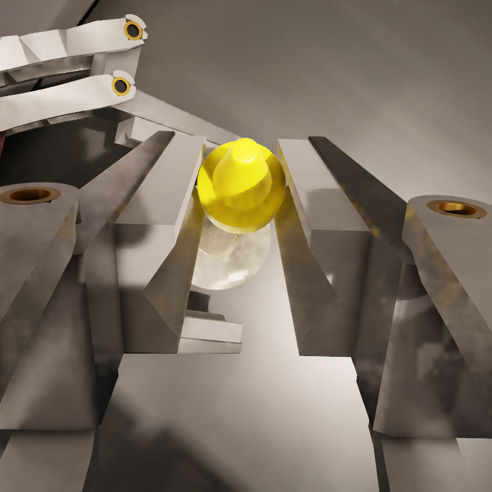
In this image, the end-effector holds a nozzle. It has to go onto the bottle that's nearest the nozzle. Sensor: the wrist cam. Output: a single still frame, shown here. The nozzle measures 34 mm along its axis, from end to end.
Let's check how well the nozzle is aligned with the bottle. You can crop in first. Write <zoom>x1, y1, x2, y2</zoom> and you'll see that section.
<zoom>90, 90, 300, 300</zoom>
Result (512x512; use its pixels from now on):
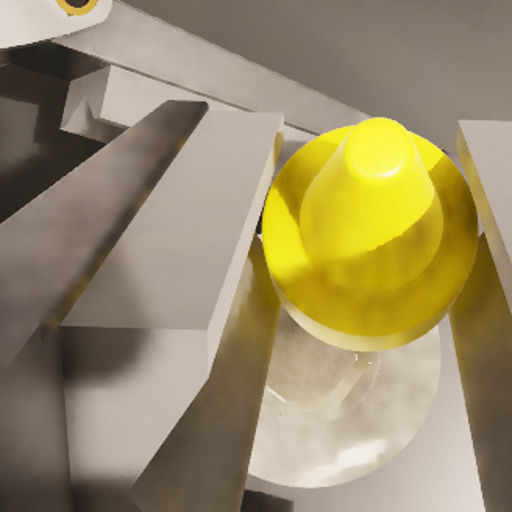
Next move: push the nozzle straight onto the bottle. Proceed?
Not yet. Swing the nozzle's rear end 7° down in the image, pivoting on its leading end. Move the nozzle 7.1 mm left and 8.8 mm down in the image. Then push it straight on.
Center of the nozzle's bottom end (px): [367, 255]
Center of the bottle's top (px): [298, 343]
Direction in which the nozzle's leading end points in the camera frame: [-0.04, 0.12, 0.99]
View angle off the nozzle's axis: 13°
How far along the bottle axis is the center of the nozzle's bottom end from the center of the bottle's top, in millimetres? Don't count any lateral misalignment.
Hard to tell from nearly end-on: probably 0 to 10 mm. A look from the side would help.
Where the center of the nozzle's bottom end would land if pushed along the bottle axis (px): [366, 260]
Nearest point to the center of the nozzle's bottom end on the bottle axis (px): [297, 341]
